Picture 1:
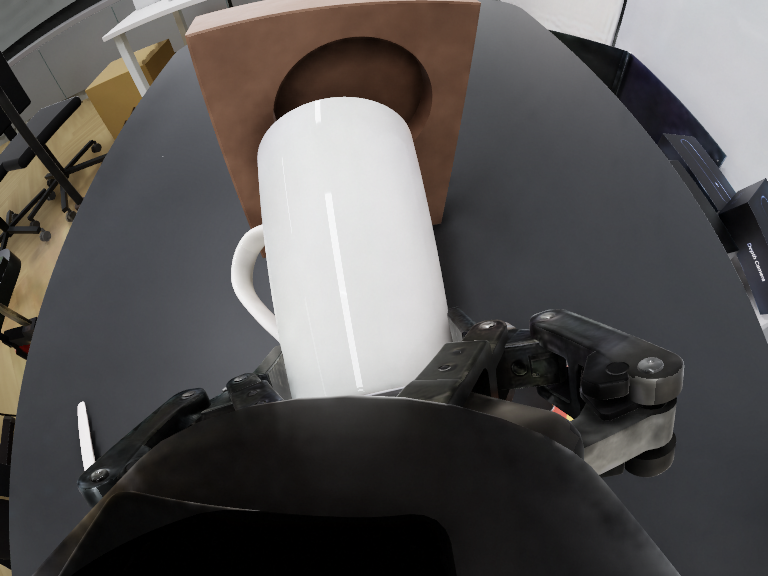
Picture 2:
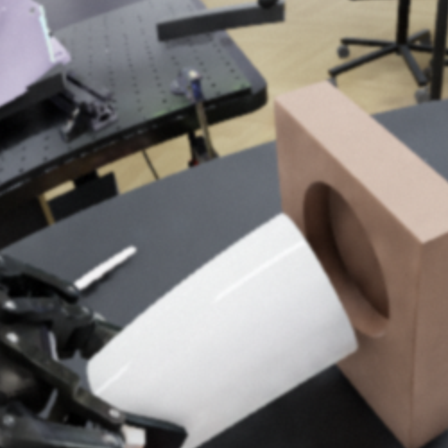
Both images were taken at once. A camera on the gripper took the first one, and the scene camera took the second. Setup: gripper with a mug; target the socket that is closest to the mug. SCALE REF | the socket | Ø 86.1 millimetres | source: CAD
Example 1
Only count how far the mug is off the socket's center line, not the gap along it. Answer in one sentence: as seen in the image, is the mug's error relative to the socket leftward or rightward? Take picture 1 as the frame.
Its error is leftward.

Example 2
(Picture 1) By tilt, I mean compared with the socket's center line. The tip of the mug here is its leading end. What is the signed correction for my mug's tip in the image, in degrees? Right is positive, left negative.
-5°

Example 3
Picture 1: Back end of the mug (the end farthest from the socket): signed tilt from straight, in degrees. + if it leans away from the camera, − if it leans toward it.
10°

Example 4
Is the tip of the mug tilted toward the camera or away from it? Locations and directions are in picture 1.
toward

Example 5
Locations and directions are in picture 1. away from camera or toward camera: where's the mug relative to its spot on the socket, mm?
away from camera, 18 mm

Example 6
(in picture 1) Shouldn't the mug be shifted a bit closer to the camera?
Yes
